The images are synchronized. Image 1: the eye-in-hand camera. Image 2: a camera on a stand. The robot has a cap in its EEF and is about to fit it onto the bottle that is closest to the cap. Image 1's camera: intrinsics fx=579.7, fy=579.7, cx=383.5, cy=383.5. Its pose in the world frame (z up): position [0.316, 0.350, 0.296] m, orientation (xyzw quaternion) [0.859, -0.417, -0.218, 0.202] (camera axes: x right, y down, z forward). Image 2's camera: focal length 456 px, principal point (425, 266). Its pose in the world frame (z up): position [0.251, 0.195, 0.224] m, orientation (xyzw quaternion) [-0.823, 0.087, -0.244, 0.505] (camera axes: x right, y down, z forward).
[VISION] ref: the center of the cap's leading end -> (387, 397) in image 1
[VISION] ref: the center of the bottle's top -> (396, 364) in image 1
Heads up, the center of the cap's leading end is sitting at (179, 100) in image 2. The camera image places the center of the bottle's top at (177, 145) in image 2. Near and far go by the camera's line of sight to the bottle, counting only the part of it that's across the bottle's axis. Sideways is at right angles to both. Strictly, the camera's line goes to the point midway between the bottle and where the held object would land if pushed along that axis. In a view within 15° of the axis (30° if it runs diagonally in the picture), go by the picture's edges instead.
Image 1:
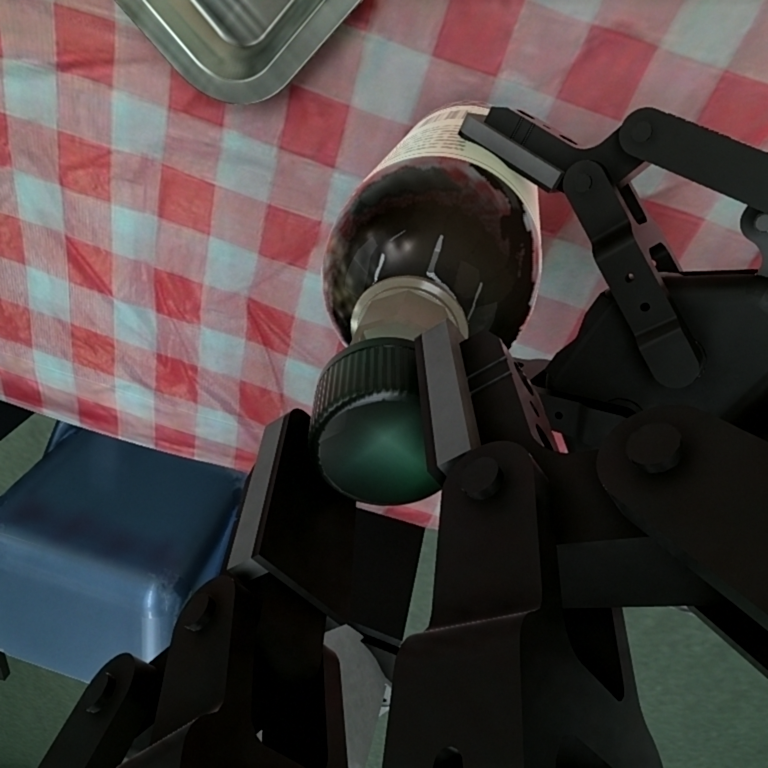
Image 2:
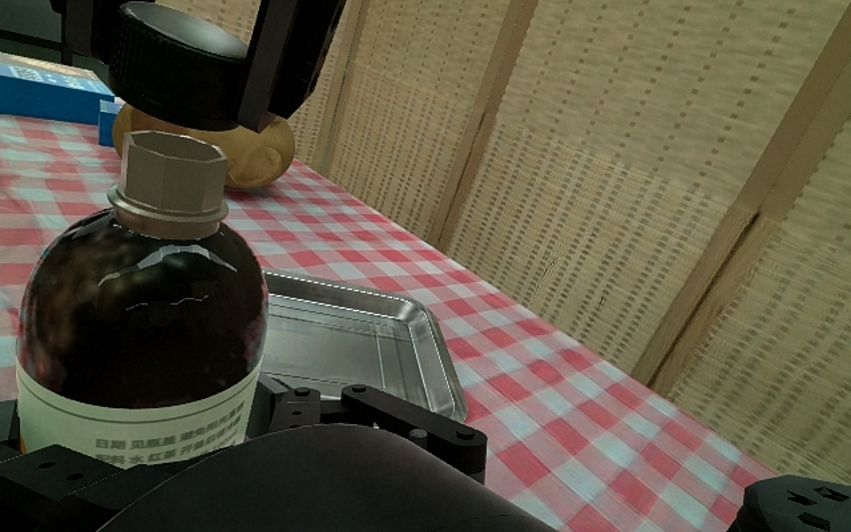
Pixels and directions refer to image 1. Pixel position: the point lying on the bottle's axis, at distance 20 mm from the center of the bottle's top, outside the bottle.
(377, 416)
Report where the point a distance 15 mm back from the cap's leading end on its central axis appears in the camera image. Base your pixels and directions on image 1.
(387, 446)
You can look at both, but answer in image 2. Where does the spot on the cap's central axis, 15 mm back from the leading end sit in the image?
(191, 40)
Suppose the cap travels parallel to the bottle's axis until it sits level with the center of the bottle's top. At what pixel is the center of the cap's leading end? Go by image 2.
(174, 146)
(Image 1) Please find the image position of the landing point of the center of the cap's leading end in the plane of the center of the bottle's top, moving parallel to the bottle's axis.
(398, 369)
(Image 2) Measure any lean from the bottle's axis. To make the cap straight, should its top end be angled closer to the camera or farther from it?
It should be angled farther from the camera.
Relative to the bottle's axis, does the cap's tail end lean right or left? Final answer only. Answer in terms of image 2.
right
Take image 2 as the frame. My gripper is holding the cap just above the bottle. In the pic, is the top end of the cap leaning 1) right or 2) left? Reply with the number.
1
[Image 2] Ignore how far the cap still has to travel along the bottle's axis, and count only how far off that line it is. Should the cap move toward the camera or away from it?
away
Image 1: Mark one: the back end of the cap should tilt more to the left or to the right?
left
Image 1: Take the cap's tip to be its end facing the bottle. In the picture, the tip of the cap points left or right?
left
